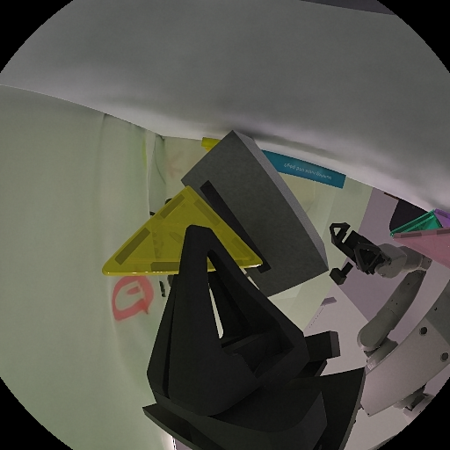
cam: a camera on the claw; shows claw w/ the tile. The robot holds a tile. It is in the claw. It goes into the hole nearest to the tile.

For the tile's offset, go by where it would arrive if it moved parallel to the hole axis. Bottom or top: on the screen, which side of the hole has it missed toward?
top

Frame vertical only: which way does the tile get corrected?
Toward the bottom

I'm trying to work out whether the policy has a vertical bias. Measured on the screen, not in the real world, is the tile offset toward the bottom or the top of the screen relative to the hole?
Top

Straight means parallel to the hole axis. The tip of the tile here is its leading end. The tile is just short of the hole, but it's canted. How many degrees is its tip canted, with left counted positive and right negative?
+6°

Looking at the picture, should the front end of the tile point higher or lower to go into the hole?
lower

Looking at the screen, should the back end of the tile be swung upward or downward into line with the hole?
upward

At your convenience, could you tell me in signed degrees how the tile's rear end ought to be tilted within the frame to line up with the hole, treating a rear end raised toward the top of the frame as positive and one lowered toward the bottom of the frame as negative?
+15°

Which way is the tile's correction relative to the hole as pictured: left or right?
Right

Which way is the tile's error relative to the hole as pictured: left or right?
Left

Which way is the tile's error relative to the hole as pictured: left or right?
Left
